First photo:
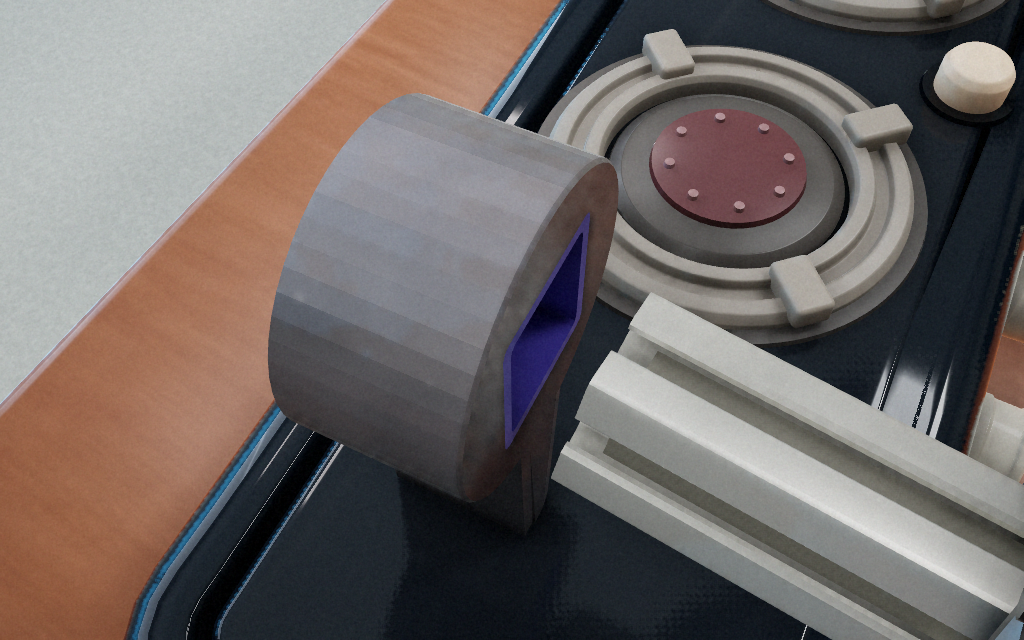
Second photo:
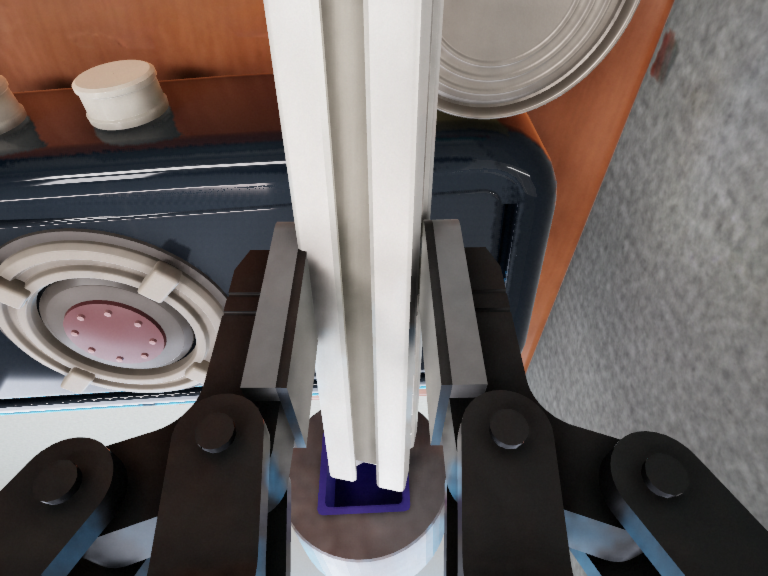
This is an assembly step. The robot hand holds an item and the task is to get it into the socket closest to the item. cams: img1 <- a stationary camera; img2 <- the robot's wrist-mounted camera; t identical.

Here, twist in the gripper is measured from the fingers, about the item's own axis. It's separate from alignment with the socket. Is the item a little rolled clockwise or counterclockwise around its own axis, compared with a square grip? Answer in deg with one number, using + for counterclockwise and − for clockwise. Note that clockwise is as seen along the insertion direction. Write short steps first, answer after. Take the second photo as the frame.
Across its leading end, its midline runs from (339, 443) to (411, 457)
Square in the fingers, that would run from (338, 451) to (411, 450)
So it's rolled about 13° clockwise
=> -13

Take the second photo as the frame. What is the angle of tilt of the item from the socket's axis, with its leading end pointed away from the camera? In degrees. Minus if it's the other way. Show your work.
Leading end at (374, 450)
50 mm back along its center line: (371, 324)
If it were straight, that would be at (356, 341)
The difference has a component of 15.1 px away from the camera
At about 3.5 px/mm, that's 15.1 / 3.5 = 4.3 mm
Its rear end leans asin(4.3 / 50) = 5° that way, so its leading end points toward the camera
=> -5

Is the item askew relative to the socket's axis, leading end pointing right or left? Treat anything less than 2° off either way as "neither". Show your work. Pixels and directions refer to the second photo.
Leading end at (374, 450)
50 mm back along its center line: (371, 324)
If it were straight, that would be at (356, 341)
The difference has a component of 18.6 px right
At about 4.56 px/mm, that's 18.6 / 4.56 = 4.1 mm
Its rear end leans asin(4.1 / 50) = 5° that way, so its leading end points left
=> Left

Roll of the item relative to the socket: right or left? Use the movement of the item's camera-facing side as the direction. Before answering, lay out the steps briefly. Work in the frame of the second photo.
Across its leading end, its midline runs from (339, 443) to (411, 457)
Matched to the socket, that would run from (338, 451) to (411, 449)
So it's rolled about 14° left
=> Left
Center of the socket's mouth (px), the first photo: (546, 334)
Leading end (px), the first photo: (601, 385)
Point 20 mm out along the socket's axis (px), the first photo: (679, 388)
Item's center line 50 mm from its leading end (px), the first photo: (948, 575)
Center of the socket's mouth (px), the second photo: (363, 467)
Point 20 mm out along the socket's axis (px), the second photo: (356, 435)
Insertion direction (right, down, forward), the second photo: [0.07, 0.70, 0.71]
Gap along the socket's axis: 10.2 mm
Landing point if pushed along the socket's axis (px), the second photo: (377, 466)
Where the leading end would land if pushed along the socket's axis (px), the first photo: (533, 357)
